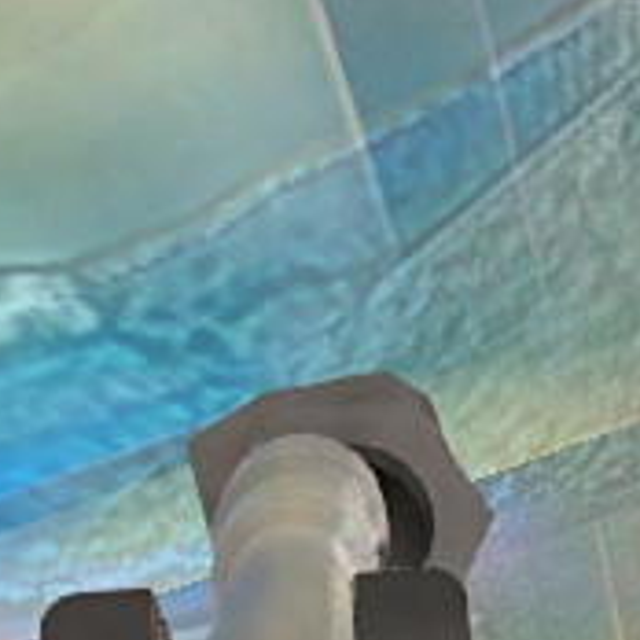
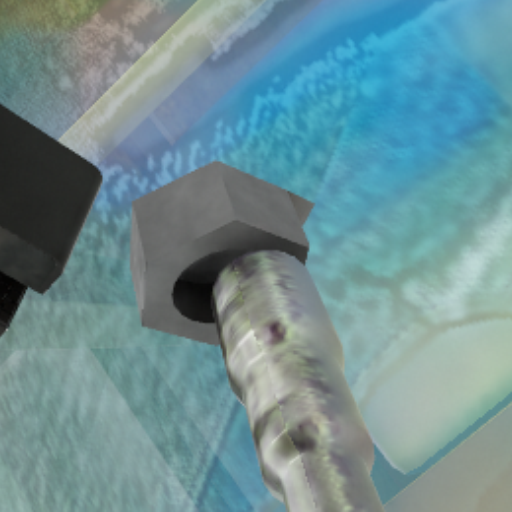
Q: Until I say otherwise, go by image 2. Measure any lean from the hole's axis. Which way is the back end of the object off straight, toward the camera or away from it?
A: Toward the camera, by 18.2°.

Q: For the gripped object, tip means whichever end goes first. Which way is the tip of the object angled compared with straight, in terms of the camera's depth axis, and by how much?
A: Away from the camera, 18.2°

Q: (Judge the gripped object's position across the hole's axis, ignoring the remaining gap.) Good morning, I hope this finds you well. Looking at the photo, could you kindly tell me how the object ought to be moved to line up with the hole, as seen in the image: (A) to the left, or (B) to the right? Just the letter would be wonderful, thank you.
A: A

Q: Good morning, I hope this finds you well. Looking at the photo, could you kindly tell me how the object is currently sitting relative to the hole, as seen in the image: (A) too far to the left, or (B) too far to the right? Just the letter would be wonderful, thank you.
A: B

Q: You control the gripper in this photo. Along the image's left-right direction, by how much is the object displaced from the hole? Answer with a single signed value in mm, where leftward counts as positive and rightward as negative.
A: -8 mm
